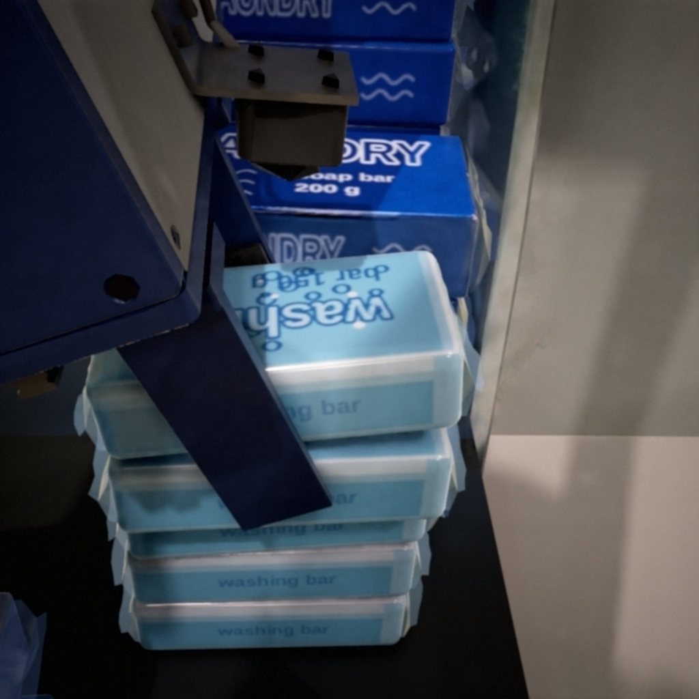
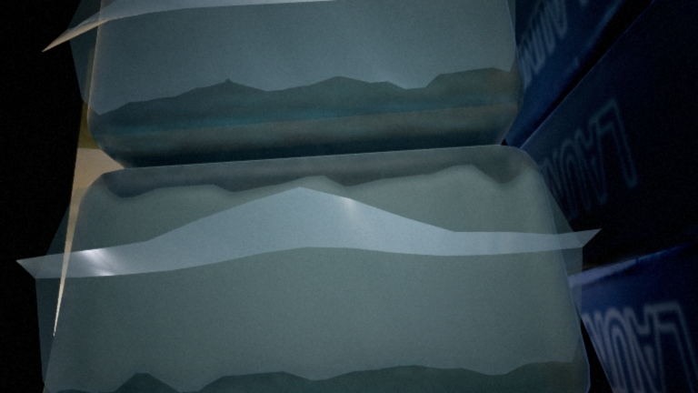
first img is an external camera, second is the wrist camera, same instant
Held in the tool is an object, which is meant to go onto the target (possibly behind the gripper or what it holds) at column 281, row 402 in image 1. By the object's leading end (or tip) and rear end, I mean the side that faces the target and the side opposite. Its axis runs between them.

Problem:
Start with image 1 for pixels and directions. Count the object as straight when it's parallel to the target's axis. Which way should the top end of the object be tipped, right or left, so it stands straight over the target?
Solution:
It should be tipped right.

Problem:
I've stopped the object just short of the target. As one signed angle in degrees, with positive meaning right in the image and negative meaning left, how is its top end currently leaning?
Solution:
-6°

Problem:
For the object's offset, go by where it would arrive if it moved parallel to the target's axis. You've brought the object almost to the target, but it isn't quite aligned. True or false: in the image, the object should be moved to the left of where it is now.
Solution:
True
